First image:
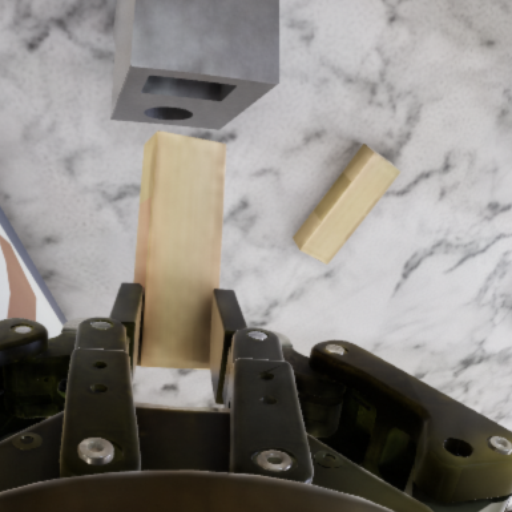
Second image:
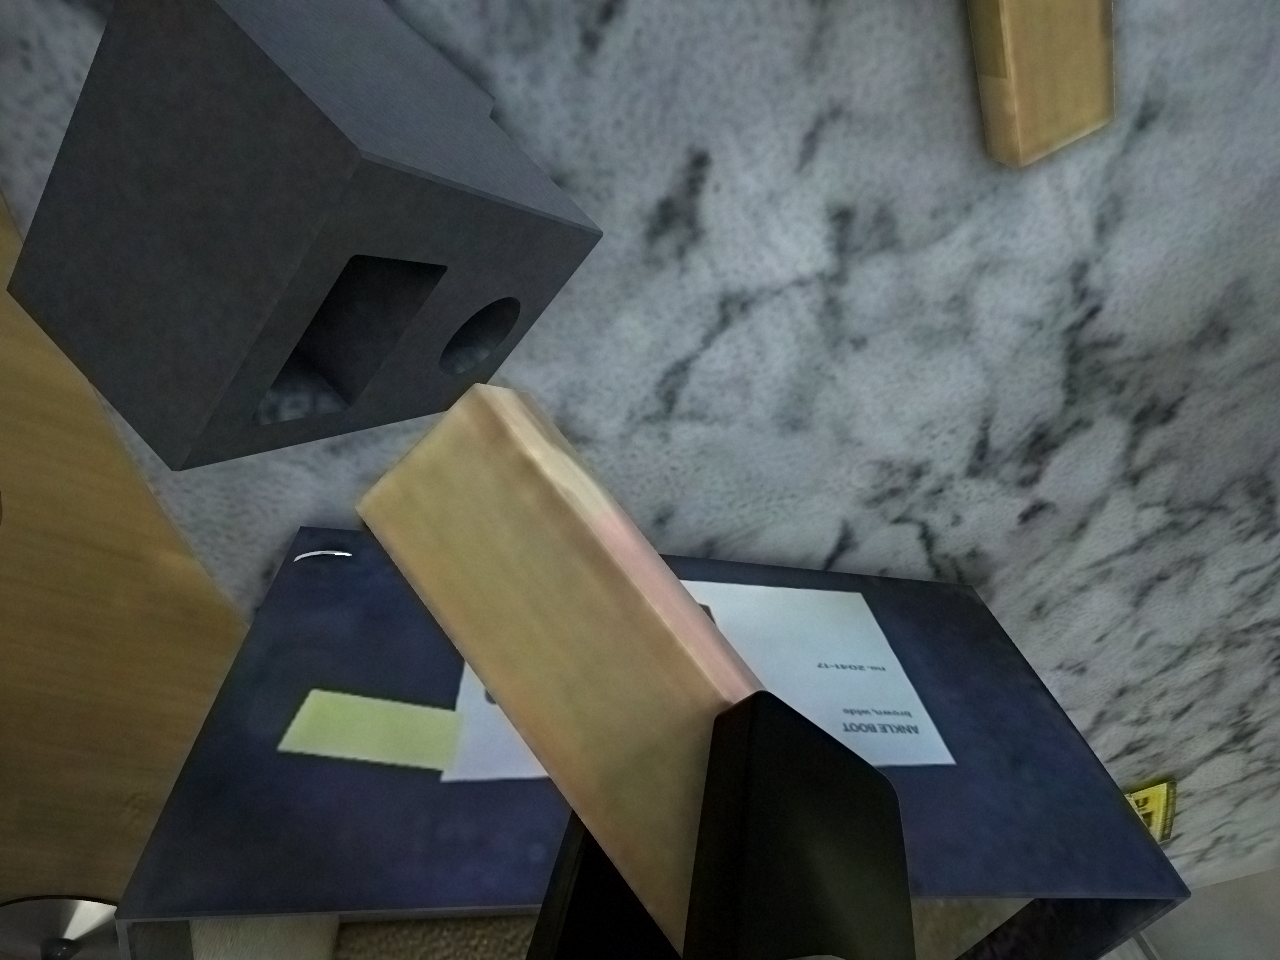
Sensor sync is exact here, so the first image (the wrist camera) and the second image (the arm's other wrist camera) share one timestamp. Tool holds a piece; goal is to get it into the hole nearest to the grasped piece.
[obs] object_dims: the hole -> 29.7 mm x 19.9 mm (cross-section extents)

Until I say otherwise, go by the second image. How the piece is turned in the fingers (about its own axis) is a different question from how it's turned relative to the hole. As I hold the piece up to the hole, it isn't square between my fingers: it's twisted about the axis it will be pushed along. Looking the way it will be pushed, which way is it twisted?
Clockwise

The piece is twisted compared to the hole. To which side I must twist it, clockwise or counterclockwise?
Counterclockwise

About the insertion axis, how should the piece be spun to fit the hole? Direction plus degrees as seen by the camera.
CCW 8°

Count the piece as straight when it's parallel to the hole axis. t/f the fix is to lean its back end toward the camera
false

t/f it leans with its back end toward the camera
true

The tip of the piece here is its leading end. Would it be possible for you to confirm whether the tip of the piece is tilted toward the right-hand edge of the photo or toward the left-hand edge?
It is tilted toward the right-hand edge.

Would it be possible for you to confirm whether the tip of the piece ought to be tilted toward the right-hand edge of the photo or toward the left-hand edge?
It ought to be tilted toward the left-hand edge.

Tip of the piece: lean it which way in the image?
Left
